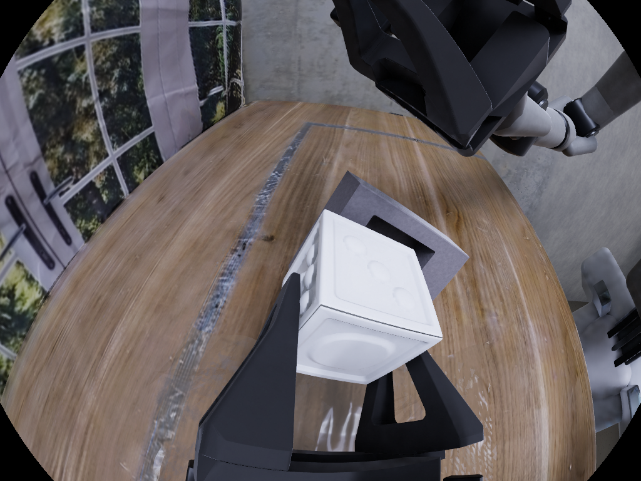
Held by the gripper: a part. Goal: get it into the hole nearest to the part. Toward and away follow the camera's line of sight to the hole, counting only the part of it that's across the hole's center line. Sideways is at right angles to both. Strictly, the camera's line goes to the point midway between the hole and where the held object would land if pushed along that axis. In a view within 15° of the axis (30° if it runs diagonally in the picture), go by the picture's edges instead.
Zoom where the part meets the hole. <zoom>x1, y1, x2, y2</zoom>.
<zoom>140, 100, 510, 470</zoom>
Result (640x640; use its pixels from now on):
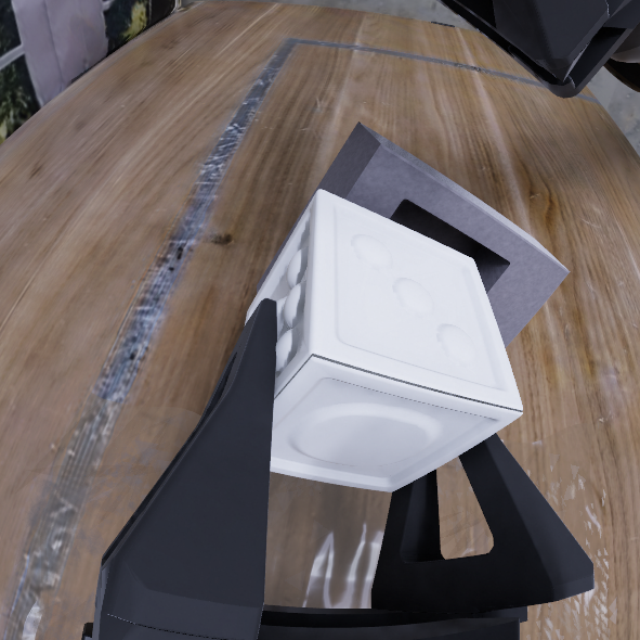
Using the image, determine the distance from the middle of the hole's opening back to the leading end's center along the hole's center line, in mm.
9 mm
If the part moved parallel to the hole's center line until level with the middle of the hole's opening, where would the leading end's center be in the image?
(350,270)
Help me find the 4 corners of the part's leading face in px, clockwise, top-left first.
(318,185), (475,258), (381,355), (246,310)
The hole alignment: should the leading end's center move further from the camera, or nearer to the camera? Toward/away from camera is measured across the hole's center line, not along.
further
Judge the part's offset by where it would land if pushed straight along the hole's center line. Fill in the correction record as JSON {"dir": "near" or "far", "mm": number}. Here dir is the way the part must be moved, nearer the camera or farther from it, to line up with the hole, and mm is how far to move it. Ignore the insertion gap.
{"dir": "far", "mm": 22}
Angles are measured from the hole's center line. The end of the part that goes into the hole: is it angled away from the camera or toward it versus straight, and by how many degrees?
Toward the camera, 4.5°
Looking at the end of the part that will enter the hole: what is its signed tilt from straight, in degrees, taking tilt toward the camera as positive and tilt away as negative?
4.5°
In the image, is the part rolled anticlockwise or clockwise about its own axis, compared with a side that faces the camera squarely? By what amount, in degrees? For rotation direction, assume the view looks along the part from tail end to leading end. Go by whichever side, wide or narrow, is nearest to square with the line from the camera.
clockwise, 32.6°
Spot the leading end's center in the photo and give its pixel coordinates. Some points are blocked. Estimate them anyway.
(356,286)
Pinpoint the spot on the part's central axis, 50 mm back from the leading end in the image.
(363,434)
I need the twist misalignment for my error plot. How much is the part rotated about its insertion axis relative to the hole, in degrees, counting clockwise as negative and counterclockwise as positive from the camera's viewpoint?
5.2°
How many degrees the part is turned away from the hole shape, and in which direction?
5.2° counterclockwise
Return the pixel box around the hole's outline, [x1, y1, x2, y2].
[314, 197, 511, 364]
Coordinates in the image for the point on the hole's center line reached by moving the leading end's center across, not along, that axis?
(426,309)
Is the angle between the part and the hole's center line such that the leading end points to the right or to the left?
right
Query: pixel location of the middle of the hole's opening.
(417,293)
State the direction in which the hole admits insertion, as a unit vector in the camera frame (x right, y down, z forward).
[-0.13, -0.48, 0.87]
